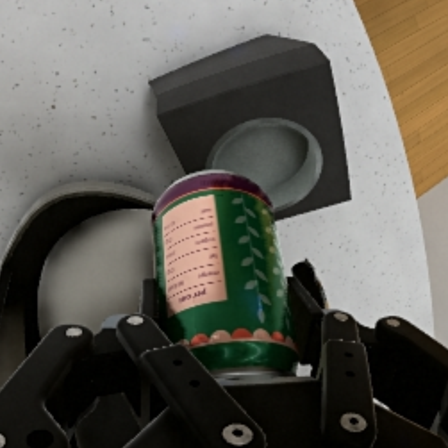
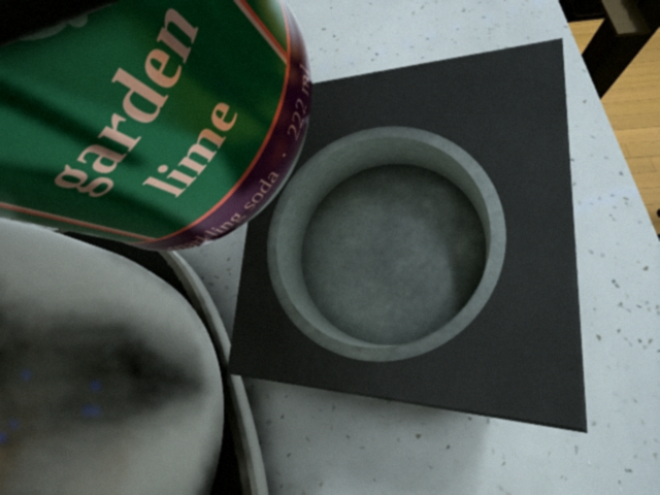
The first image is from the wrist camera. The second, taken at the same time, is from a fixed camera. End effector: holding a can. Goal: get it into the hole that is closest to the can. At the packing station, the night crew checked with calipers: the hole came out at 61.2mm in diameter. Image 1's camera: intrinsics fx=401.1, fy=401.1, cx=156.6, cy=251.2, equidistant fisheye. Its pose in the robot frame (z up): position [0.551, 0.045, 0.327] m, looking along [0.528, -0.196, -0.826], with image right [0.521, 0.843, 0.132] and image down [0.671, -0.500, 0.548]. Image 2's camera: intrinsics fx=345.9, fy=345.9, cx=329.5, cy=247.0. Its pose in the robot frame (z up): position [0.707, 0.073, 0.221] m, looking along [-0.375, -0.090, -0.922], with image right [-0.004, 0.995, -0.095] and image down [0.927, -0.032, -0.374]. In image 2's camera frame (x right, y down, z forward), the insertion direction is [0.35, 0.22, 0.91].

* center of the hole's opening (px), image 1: (264, 170)
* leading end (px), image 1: (211, 209)
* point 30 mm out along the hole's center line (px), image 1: (275, 205)
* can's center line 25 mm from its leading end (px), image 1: (216, 250)
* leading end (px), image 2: (209, 129)
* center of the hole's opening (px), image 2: (372, 235)
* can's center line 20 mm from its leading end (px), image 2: (130, 77)
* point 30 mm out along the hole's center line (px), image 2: (337, 198)
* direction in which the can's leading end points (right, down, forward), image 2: [0.36, 0.14, 0.92]
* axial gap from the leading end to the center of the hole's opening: 36.6 mm
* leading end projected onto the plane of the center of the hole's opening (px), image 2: (284, 189)
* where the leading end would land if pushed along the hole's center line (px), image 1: (205, 164)

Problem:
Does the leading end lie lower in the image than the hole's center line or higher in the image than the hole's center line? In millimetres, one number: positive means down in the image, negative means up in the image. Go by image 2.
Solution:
-18.4

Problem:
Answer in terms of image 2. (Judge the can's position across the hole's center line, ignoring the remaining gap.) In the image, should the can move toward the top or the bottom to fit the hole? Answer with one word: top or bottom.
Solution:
bottom

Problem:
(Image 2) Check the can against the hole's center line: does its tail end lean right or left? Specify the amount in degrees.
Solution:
1° left

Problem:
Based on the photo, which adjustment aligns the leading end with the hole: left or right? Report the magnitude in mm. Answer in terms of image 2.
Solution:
28.6 mm right

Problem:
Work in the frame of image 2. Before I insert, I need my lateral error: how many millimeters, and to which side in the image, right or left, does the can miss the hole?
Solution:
28.6 mm, left

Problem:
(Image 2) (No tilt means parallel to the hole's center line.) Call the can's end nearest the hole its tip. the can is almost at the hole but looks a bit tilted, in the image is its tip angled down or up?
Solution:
its tip is angled up.

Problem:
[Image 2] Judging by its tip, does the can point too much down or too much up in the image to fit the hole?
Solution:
up
